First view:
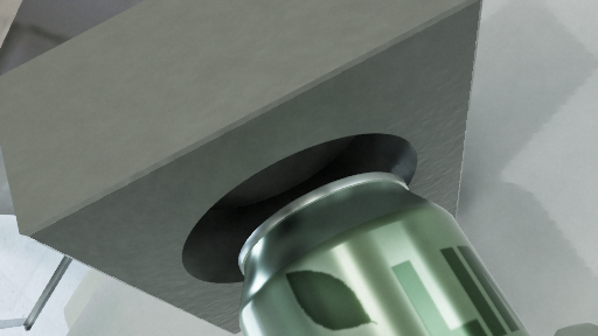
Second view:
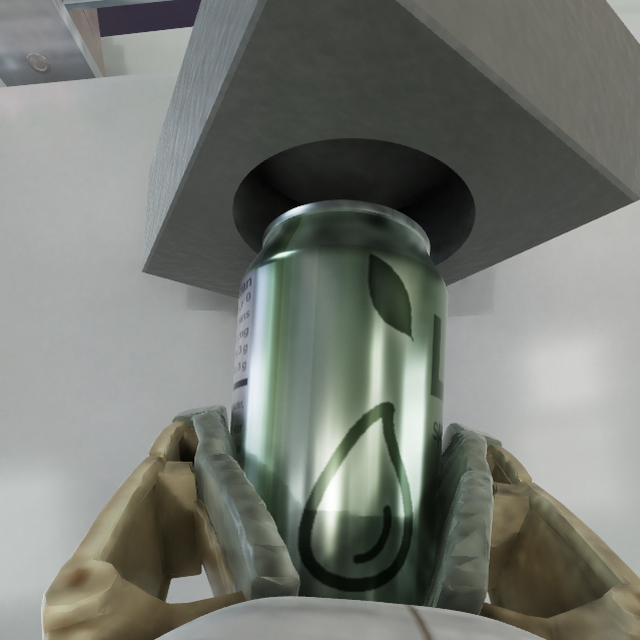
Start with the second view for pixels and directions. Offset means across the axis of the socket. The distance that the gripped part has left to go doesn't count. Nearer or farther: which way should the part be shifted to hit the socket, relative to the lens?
Nearer

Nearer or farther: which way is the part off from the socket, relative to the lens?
Farther

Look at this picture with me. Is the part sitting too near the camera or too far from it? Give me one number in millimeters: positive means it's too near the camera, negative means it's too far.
-8.2 mm

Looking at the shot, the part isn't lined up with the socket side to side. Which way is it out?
Left
